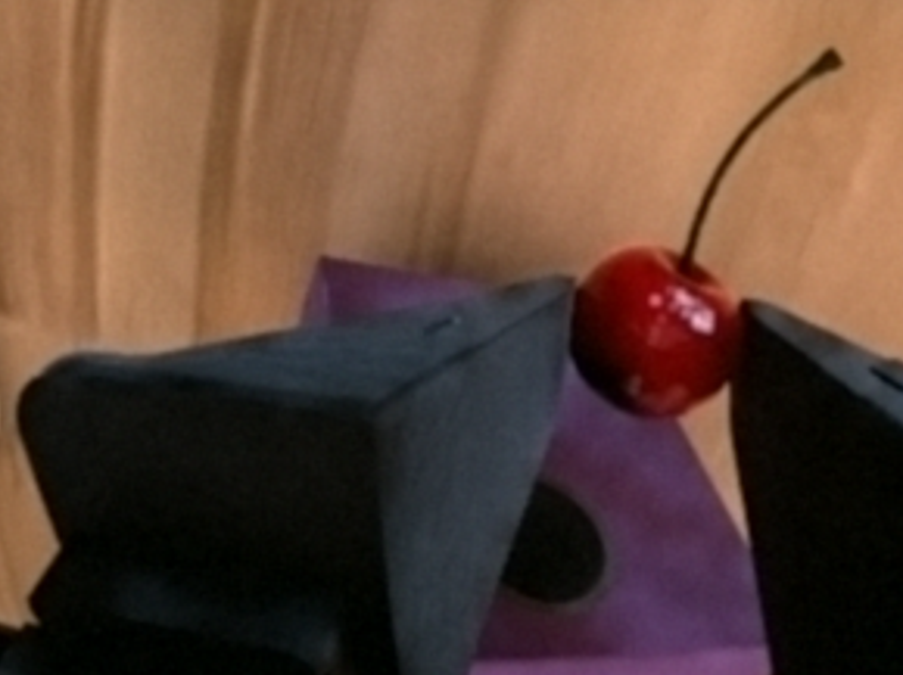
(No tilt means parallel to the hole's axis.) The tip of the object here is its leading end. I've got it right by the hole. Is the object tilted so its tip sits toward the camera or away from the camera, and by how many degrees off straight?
Tip toward the camera, 8°
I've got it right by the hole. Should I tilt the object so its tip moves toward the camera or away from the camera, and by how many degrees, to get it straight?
Tip away from the camera, 8°
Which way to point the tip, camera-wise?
Away from the camera.
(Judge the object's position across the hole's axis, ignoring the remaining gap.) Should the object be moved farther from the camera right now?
Yes
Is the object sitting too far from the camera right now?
No
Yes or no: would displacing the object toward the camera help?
No
